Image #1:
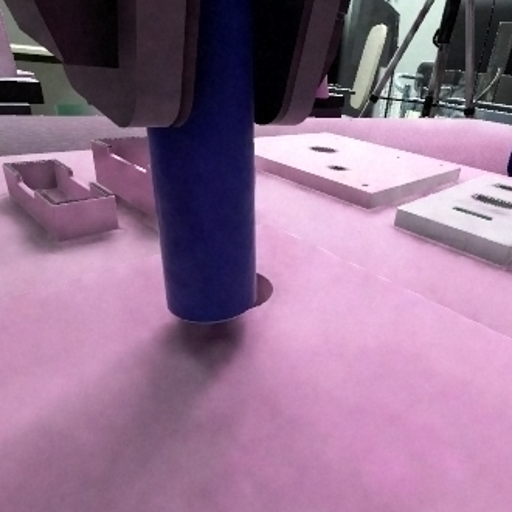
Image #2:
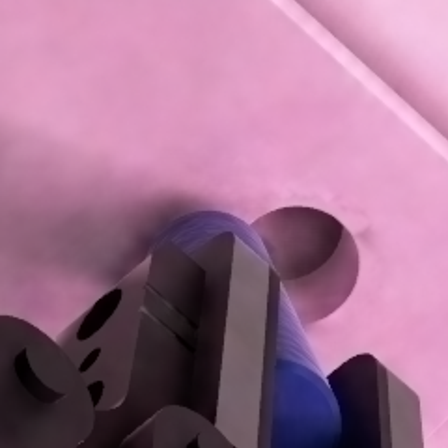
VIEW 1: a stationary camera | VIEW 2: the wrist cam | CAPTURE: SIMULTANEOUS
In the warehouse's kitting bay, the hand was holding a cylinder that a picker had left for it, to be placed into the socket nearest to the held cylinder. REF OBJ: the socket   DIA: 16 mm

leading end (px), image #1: (213, 301)
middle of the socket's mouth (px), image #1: (234, 287)
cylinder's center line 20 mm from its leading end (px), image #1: (206, 192)
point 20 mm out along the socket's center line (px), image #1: (235, 197)
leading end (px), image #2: (205, 267)
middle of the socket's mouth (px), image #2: (294, 267)
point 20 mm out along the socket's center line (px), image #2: (313, 334)
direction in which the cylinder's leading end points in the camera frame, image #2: [-0.14, -0.26, 0.96]
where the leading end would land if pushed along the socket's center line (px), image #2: (203, 255)
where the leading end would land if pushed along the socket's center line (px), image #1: (213, 320)
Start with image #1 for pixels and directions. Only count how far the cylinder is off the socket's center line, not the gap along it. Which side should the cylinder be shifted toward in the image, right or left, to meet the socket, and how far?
Right, 4.0 mm
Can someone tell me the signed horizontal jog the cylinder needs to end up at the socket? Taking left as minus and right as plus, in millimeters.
+4.0 mm
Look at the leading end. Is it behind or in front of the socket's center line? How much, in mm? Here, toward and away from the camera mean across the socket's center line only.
11.0 mm in front
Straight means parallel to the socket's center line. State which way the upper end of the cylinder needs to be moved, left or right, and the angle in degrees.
Right, 3 degrees
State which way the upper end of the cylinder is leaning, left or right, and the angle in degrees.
Left, 3 degrees
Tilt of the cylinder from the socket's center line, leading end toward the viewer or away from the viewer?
toward
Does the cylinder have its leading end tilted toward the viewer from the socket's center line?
yes
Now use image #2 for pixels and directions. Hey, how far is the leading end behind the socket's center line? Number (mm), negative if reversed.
-4.3
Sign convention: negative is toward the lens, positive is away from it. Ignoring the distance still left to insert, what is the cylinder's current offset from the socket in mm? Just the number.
-4.3
